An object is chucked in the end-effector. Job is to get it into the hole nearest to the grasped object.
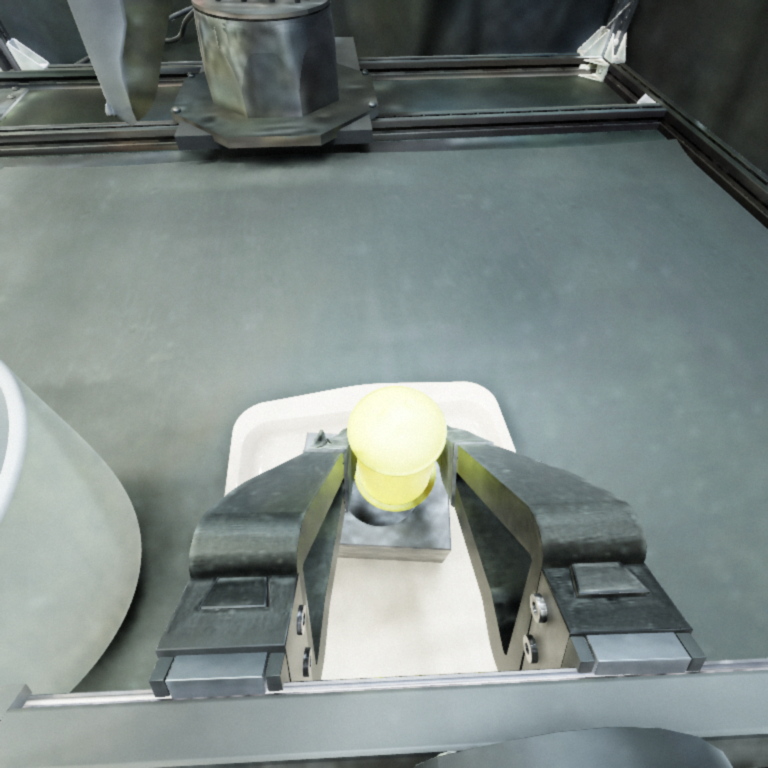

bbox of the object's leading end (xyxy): [354, 433, 435, 512]
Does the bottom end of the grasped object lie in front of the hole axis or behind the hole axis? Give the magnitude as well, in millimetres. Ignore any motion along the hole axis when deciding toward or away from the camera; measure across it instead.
behind, 1.9 mm
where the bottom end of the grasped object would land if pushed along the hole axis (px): (393, 482)
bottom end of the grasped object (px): (394, 470)
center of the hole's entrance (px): (380, 486)
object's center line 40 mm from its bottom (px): (397, 429)
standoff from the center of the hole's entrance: 14.2 mm
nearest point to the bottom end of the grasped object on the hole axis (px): (381, 474)
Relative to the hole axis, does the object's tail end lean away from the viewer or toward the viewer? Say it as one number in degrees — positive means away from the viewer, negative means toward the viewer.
-2
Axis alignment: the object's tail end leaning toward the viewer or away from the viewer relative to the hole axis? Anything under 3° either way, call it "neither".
neither
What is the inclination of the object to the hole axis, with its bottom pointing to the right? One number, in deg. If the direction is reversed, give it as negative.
1
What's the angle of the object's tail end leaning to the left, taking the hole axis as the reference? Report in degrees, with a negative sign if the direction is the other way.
1
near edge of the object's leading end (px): (392, 512)
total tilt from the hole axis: 3°
